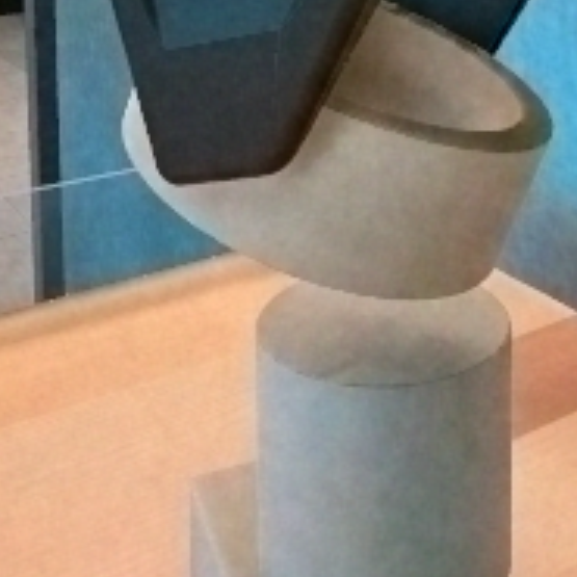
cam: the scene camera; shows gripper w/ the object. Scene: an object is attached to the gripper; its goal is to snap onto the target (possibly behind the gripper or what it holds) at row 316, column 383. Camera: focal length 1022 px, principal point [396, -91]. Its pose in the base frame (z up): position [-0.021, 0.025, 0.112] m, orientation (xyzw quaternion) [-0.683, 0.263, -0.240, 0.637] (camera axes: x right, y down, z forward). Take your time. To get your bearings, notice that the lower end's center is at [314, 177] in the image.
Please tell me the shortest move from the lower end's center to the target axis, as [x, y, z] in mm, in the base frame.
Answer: [11.4, 2.6, 0.0]
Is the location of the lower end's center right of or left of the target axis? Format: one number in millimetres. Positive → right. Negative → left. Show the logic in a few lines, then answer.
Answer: Lower end at [314, 177], target at [383, 316]
Gap along the axis ≈ 19.4 mm
Pushed straight on, it lands at [316, 360]
Its miss has a component of 67.2 px left
Scale that way ≈ 9.26 px/mm
Offset = 67.2 / 9.26 = 7.3 mm
Answer: -7.3
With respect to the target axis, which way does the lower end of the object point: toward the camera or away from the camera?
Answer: away
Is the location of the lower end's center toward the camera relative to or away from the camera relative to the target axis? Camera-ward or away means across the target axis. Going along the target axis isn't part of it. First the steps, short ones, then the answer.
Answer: Lower end at [314, 177], target at [383, 316]
Gap along the axis ≈ 19.4 mm
Pushed straight on, it lands at [316, 360]
Its miss has a component of 41.5 px toward the camera
Scale that way ≈ 4.53 px/mm
Offset = 41.5 / 4.53 = 9.2 mm
Answer: toward
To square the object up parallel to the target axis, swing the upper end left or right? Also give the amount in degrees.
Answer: 22° left
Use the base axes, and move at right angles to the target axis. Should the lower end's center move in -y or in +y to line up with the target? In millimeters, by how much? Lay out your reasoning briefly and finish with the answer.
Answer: Move right ≈ 7.3 mm, along [0.78, -0.63, 0.00]
Move away from the camera ≈ 9.2 mm, along [0.63, 0.78, 0.00]
y: 7.3 × -0.63 + 9.2 × 0.78 = 2.6 mm
Answer: 2.6 mm +y
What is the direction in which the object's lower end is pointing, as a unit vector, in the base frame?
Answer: [-0.22, 0.31, -0.92]
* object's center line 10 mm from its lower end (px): [349, 90]
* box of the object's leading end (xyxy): [120, 82, 496, 303]
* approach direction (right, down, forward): [0.01, 1.00, 0.07]
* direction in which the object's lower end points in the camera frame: [-0.37, 0.92, 0.15]
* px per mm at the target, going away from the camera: 4.2
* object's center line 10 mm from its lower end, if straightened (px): [312, 81]
